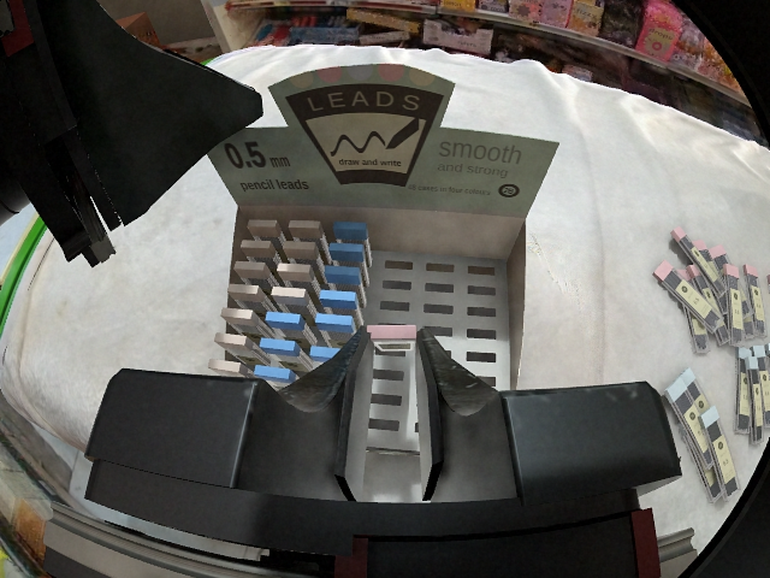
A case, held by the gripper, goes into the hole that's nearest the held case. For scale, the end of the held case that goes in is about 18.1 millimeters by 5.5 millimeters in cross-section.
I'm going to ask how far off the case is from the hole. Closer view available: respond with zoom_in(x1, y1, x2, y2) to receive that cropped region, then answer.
zoom_in(320, 280, 450, 410)
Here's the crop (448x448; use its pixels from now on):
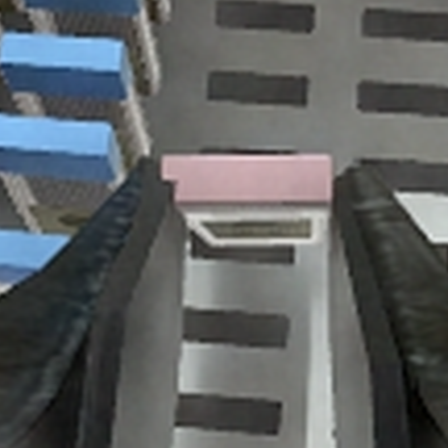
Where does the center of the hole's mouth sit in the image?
(242, 245)
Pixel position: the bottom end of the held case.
(266, 228)
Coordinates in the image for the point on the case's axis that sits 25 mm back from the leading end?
(261, 215)
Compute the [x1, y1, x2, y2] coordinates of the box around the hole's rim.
[187, 224, 297, 266]
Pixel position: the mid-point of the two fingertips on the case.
(251, 156)
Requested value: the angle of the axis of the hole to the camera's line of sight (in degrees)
17 deg
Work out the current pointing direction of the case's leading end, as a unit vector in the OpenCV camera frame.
[0.06, 0.22, 0.97]
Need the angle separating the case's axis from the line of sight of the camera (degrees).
4 deg
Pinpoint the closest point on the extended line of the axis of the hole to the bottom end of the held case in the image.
(240, 230)
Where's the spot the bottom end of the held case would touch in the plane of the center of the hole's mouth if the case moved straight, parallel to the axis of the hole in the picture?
(267, 243)
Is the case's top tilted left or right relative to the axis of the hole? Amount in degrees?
left, 2 deg
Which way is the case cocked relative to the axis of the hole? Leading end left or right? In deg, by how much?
right, 2 deg
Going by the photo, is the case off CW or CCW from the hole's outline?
It's off 5° CCW.
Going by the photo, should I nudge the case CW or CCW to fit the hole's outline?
Nudge it 5° CW.
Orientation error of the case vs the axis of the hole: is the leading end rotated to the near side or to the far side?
far side
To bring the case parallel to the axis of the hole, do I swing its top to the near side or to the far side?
far side
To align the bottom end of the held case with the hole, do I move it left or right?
left
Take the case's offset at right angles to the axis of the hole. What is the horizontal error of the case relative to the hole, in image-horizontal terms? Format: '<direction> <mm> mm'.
right 4 mm
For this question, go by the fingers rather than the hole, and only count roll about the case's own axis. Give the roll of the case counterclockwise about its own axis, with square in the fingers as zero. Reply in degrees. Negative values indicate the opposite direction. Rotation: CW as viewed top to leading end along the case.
1
